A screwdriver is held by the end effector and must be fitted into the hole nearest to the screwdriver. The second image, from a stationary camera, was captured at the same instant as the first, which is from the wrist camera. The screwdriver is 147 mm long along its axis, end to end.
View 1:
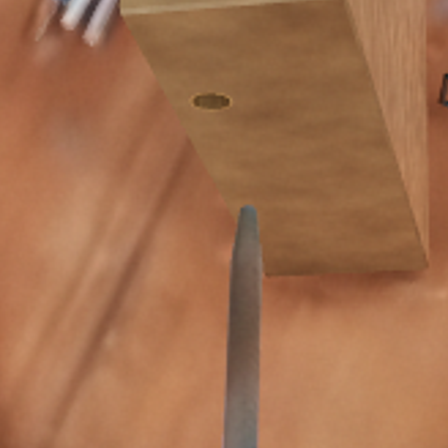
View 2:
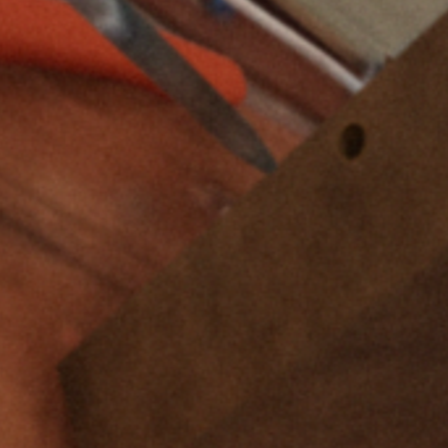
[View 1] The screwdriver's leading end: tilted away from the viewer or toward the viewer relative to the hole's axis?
away
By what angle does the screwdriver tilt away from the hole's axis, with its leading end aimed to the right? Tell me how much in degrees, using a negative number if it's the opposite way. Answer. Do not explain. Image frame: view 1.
1
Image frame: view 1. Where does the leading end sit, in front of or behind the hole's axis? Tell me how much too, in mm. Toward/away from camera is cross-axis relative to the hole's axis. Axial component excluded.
behind, 3.1 mm
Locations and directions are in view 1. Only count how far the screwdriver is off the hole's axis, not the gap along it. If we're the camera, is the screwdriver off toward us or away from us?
away from us
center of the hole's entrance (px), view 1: [211, 101]
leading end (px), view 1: [248, 211]
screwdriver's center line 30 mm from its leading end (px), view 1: [244, 378]
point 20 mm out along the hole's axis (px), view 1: [208, 237]
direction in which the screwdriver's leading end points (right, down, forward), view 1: [0.02, -0.75, 0.66]
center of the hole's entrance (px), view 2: [352, 141]
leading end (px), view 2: [268, 165]
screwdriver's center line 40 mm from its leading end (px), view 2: [132, 37]
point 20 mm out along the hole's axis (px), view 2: [250, 111]
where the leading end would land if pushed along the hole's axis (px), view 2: [342, 185]
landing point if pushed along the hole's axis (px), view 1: [249, 112]
